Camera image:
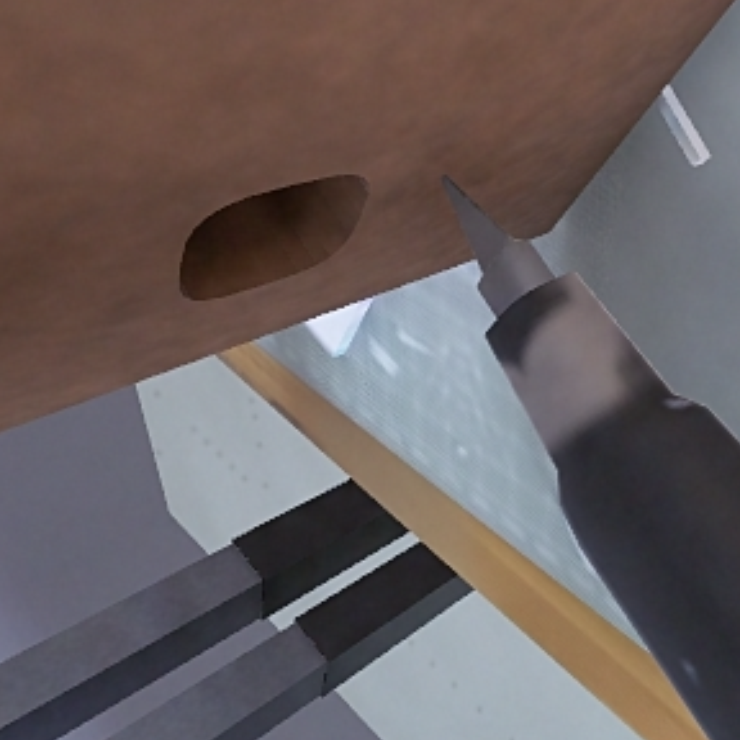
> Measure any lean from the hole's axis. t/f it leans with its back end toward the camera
false

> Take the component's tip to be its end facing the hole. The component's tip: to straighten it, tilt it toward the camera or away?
Away, by 2°.

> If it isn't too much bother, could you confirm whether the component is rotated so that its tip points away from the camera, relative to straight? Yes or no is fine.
No

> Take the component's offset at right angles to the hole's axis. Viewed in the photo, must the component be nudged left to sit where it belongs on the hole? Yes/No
Yes

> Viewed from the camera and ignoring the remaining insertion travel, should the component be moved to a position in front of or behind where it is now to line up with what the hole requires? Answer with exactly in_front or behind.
in_front
